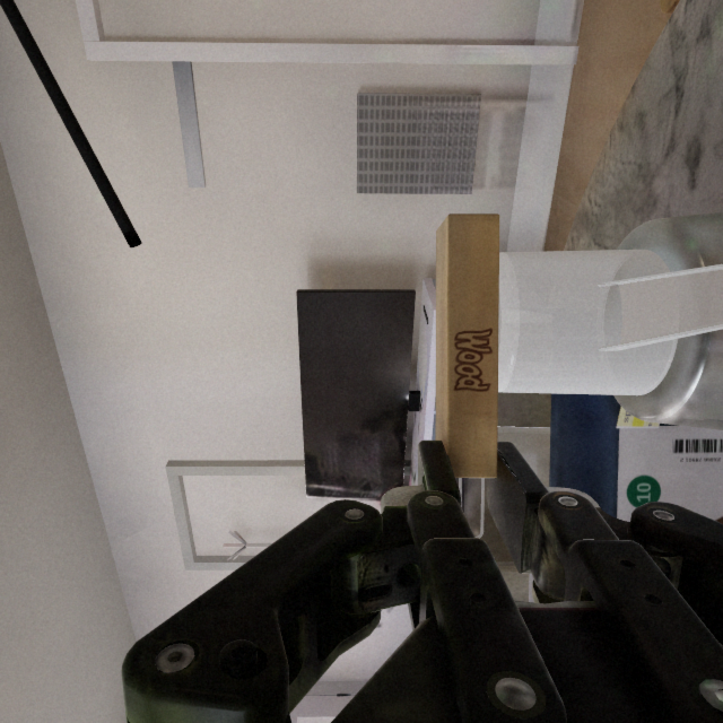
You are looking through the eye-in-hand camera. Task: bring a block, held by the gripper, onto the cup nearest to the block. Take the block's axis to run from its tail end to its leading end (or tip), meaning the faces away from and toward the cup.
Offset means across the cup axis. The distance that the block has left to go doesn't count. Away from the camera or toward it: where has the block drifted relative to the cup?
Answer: Toward it
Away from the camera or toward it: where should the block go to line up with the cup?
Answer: Away from it
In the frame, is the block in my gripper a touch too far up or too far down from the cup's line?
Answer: down
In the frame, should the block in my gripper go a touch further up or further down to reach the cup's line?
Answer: up
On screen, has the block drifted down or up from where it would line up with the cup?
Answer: Down
